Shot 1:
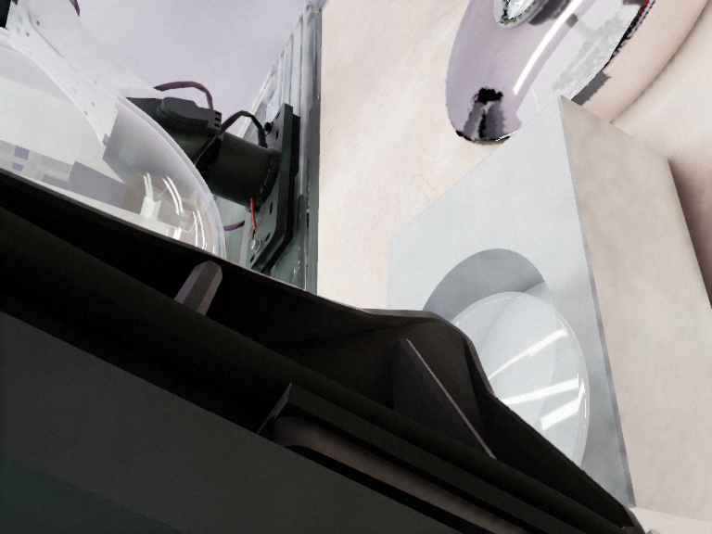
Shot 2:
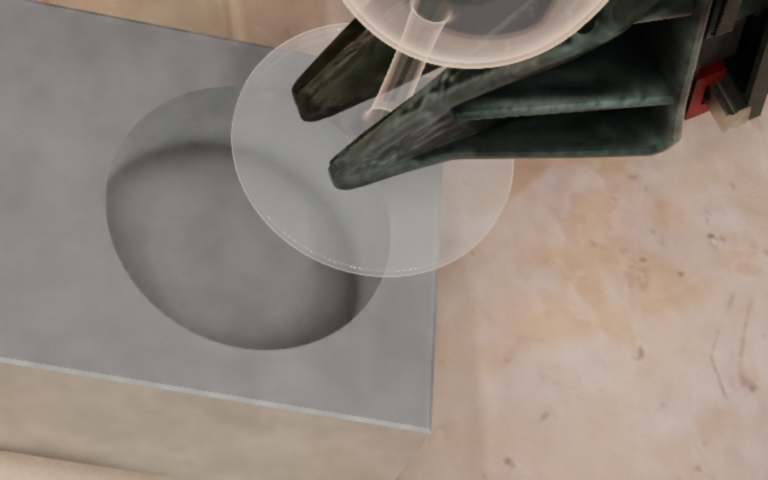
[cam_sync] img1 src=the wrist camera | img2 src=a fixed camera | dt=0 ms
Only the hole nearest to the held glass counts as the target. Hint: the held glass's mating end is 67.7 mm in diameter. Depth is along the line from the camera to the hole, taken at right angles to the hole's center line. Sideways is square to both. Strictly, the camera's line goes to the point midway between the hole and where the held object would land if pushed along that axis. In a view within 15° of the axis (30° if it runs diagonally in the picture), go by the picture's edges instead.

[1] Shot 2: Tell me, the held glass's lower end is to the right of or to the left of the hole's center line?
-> Right
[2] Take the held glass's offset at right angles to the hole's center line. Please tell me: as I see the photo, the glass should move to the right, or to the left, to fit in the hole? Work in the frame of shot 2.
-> To the left
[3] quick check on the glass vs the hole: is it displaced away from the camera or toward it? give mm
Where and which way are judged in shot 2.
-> away from the camera, 26 mm
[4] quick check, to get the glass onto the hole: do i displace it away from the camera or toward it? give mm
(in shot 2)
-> toward the camera, 26 mm
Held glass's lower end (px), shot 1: (479, 423)
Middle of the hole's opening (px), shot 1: (467, 358)
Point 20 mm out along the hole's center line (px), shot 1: (412, 341)
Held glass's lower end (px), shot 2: (372, 150)
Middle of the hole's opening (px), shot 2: (249, 215)
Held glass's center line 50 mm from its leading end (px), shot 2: (418, 42)
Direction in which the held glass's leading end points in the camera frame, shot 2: [-0.21, 0.46, 0.87]
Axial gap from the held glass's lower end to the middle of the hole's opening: 12 mm
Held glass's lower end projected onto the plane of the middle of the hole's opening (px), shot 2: (358, 172)
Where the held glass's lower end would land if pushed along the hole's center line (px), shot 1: (515, 432)
